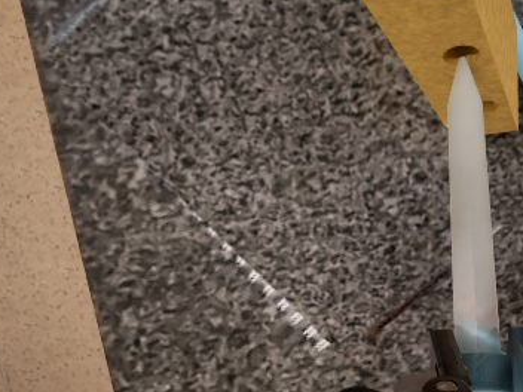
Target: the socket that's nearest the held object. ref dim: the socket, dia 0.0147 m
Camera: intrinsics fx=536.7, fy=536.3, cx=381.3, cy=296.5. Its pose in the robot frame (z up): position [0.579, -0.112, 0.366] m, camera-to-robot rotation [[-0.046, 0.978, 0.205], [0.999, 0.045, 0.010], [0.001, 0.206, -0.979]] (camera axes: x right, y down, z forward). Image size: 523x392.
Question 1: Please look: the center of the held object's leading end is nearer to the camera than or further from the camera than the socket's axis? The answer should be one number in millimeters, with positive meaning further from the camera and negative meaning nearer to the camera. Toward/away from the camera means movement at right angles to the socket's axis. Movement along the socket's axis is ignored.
0

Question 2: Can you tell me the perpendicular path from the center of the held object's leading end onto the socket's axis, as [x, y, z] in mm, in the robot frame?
[0.0, -0.2, -0.1]

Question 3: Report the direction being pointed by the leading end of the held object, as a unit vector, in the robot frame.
[-0.84, -0.03, -0.54]

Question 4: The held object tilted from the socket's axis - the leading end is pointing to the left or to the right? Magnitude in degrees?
2 degrees left

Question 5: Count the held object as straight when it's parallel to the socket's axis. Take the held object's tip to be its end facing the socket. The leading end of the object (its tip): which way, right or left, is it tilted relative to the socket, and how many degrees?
Left, 2°

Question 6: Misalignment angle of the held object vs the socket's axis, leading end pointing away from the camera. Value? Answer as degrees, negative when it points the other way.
15

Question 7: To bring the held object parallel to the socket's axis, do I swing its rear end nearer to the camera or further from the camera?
further

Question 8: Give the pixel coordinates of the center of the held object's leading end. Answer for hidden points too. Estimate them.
(462, 59)

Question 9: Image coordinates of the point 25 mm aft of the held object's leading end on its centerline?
(465, 110)

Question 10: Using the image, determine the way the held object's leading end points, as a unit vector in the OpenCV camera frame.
[0.01, -0.94, 0.35]

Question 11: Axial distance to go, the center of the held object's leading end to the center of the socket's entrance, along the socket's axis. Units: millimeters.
2 mm

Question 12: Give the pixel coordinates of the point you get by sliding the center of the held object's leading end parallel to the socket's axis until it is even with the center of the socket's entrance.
(462, 55)

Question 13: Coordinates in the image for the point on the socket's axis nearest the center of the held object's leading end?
(461, 59)

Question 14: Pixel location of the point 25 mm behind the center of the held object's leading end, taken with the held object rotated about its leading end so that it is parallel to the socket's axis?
(462, 120)
